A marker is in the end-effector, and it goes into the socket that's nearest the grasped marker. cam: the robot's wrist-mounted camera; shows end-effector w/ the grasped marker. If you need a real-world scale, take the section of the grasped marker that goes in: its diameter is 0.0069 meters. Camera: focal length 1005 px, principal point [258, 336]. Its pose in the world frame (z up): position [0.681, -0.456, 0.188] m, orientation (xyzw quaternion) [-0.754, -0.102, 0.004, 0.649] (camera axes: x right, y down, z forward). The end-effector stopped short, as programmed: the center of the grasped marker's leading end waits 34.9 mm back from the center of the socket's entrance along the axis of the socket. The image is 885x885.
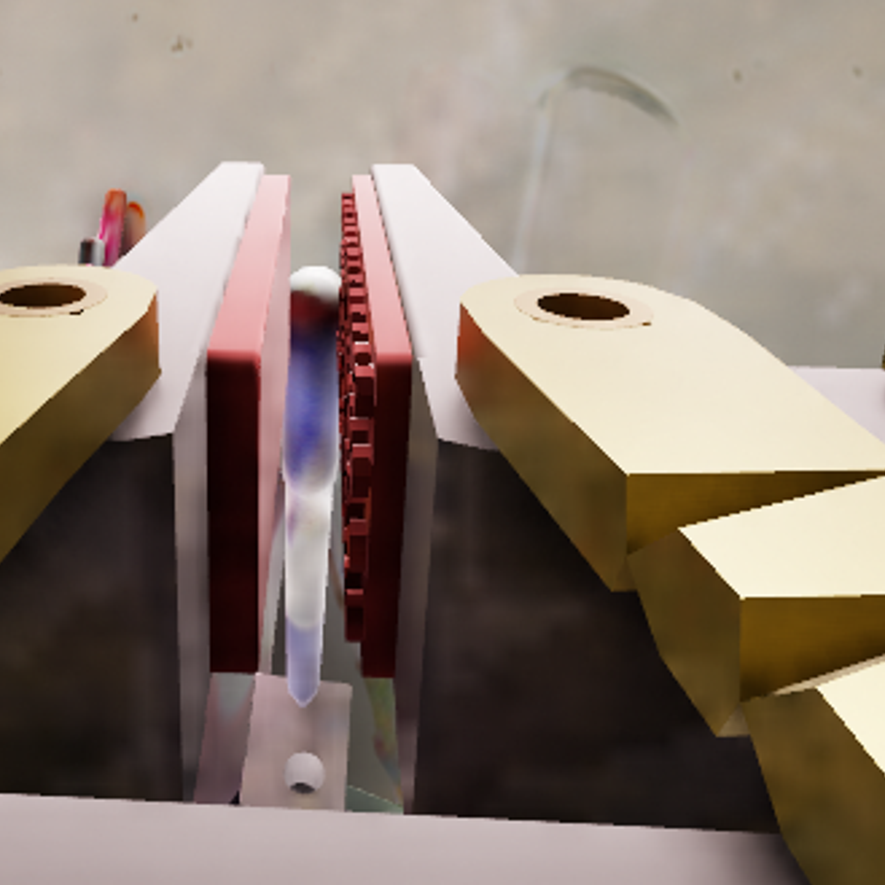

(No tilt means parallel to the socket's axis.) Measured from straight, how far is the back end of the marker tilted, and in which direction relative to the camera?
6°, toward the camera

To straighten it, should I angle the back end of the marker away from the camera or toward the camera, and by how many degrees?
Away from the camera, 6 degrees

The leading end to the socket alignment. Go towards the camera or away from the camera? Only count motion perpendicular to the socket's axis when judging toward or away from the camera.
towards

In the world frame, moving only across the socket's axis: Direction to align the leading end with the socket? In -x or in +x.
+x

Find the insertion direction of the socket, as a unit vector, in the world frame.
[0.00, 0.62, -0.78]

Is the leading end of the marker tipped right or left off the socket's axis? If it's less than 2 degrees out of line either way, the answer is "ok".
ok

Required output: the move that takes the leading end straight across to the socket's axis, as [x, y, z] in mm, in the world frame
[2.0, -2.1, -1.7]

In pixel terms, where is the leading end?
[302, 704]

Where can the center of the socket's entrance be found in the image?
[304, 773]

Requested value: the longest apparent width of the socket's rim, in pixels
42 px

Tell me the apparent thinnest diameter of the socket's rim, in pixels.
40 px

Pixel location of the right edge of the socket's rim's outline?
[324, 775]

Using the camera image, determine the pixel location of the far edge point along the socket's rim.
[305, 752]

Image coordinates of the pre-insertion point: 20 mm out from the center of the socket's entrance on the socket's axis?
[306, 742]

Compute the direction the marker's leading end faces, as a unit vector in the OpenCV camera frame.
[0.03, 0.60, 0.80]

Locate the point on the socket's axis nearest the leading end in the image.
[309, 717]

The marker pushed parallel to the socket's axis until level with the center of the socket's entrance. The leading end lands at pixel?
[298, 760]

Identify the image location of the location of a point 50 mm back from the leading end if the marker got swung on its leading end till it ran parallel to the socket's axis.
[310, 597]
